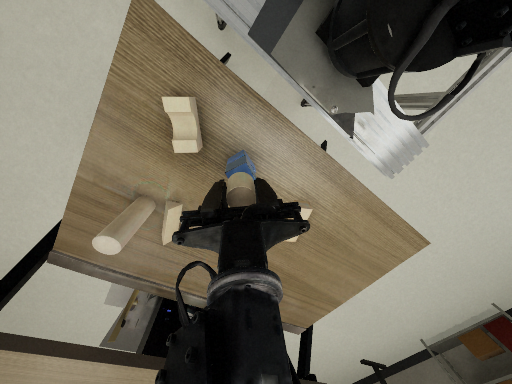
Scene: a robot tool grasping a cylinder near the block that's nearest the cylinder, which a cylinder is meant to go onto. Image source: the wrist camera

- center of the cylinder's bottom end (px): (240, 183)
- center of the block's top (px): (241, 177)
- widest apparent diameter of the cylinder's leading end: 26 px
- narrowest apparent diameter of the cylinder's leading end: 23 px
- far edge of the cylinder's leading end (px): (241, 194)
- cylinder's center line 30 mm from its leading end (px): (241, 199)
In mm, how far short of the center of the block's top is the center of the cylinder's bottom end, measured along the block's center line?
Can't tell exactly at this size: roughly 3 to 25 mm. A closer look would help.
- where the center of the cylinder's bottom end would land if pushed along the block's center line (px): (240, 178)
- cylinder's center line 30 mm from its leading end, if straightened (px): (241, 196)
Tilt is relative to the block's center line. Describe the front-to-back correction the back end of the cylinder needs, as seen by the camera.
Leaning toward the camera
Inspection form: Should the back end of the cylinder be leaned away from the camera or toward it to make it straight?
The back end should be leaned 6° toward the camera.
